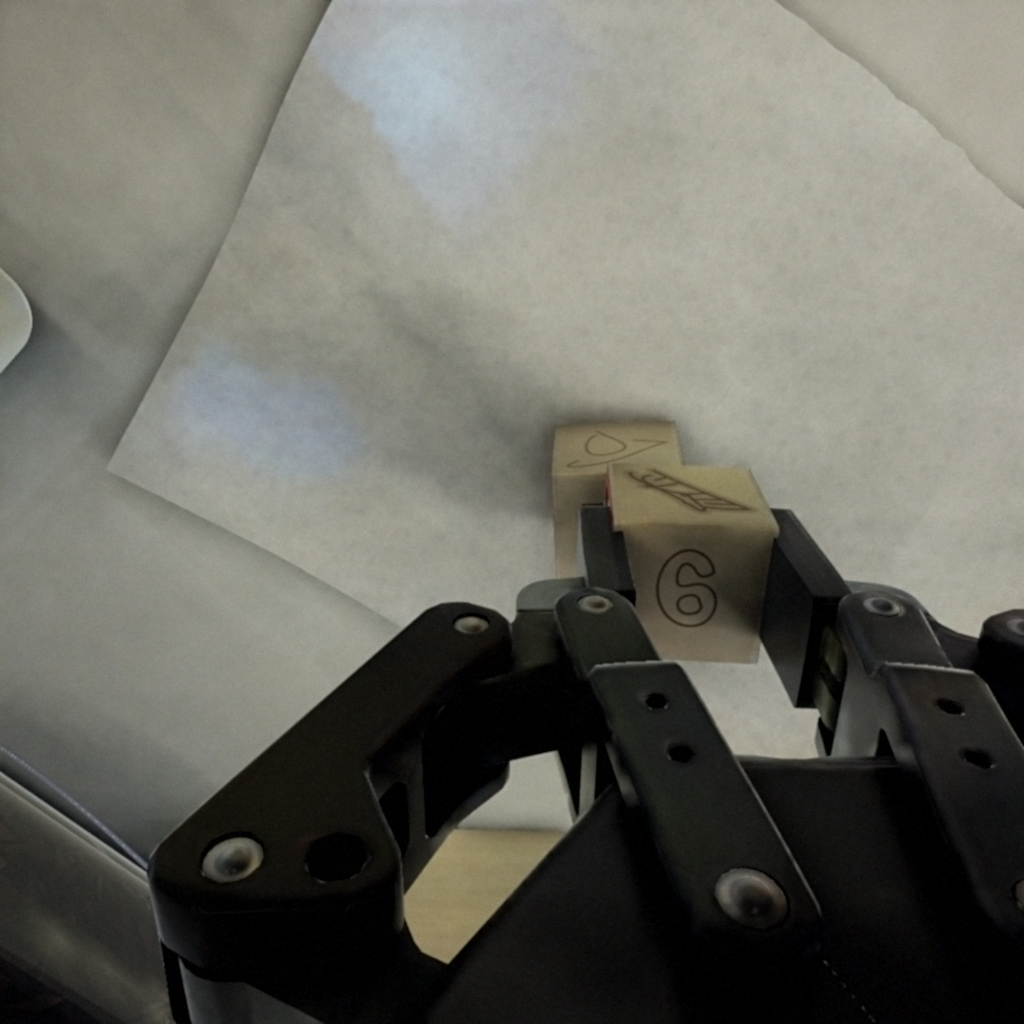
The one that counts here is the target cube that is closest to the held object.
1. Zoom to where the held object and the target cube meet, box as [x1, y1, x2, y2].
[420, 310, 850, 740]
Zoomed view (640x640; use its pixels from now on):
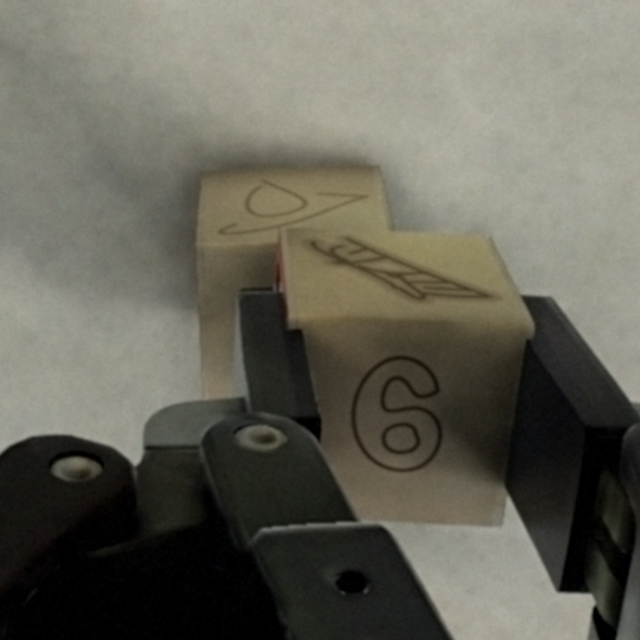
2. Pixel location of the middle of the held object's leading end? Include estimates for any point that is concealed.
(373, 323)
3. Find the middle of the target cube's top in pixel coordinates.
(296, 329)
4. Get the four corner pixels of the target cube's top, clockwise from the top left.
(194, 244), (397, 238), (392, 409), (203, 412)
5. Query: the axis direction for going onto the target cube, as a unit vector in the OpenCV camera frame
[0.08, -0.48, 0.88]
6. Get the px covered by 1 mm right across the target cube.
6.6
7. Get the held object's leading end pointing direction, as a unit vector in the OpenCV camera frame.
[0.06, -0.42, 0.91]
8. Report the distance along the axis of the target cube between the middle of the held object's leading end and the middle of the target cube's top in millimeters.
5.6 mm
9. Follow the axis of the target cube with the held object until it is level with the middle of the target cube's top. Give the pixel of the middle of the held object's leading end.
(369, 304)
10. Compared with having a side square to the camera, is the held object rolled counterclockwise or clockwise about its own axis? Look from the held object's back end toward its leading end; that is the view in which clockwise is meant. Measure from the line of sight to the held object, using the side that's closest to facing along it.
Clockwise
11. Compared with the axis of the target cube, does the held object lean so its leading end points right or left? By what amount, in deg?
Left, 1°
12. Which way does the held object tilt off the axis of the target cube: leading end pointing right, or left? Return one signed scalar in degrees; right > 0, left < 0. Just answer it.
-1
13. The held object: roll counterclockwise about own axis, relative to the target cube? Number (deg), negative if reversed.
-5
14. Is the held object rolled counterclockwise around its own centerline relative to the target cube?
No
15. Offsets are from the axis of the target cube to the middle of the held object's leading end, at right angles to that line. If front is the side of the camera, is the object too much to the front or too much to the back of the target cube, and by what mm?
Too much to the front, 2.7 mm.
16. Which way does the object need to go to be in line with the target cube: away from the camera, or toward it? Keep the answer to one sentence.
It needs to go away from the camera.
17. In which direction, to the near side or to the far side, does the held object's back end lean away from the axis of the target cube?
Near side
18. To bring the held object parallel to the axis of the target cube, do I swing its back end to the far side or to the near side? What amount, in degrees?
Far side, 3°
